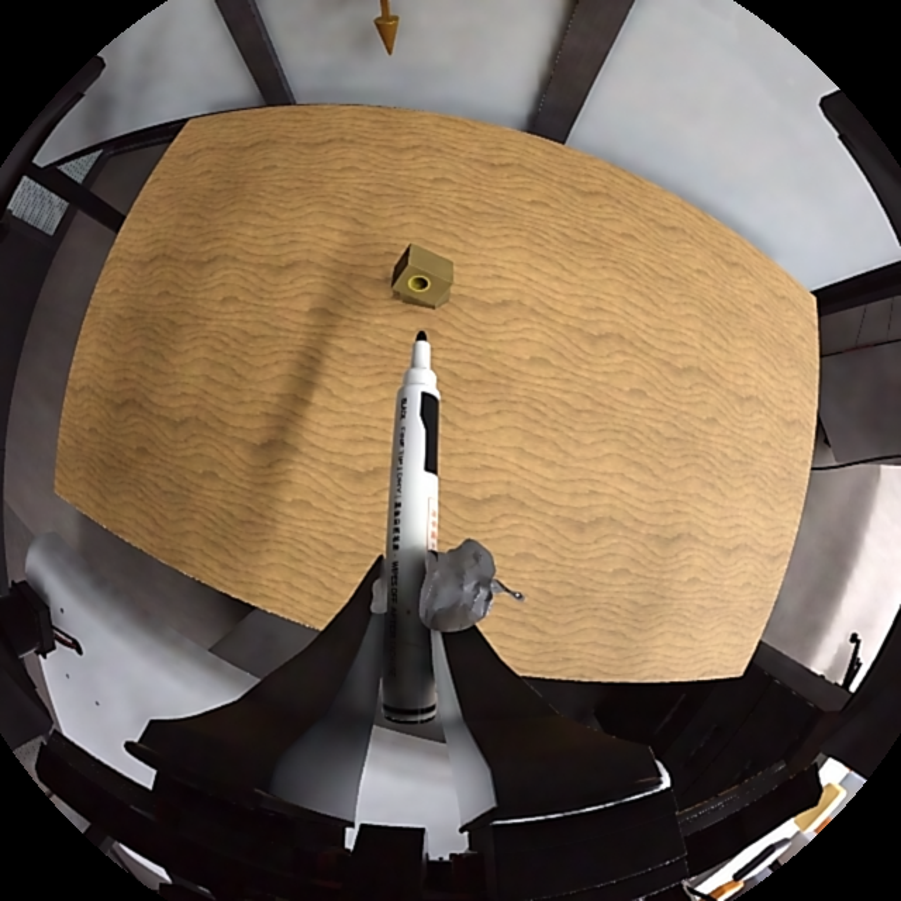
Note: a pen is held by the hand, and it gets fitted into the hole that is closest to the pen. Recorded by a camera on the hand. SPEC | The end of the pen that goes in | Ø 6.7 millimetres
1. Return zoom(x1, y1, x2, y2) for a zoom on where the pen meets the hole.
zoom(310, 230, 490, 410)
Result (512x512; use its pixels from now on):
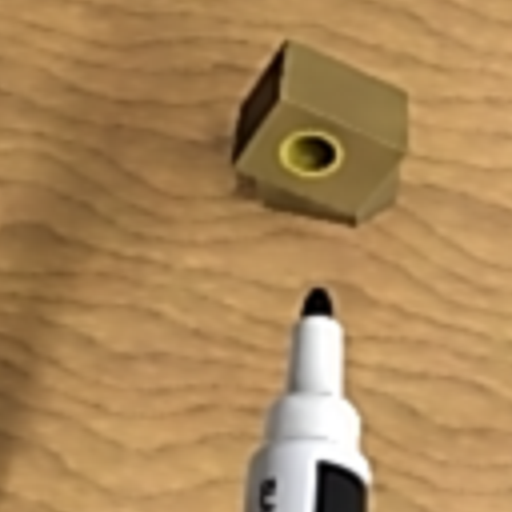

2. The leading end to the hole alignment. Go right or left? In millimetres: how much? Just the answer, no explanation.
Left, 2.5 mm

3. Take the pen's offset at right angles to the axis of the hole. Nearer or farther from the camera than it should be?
farther

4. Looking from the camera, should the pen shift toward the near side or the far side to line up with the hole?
Near side

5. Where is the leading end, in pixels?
[319, 289]

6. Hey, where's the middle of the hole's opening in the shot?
[310, 153]

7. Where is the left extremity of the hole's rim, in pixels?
[284, 152]

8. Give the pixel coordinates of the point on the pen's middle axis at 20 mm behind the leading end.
[311, 413]

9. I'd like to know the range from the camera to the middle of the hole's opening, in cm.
15.5 cm

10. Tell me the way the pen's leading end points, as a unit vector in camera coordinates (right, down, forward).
[0.01, -0.93, 0.37]

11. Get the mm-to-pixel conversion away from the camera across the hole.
5.0

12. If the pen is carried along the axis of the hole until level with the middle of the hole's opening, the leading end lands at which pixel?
[326, 172]

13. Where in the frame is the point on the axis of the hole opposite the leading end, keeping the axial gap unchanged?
[301, 270]
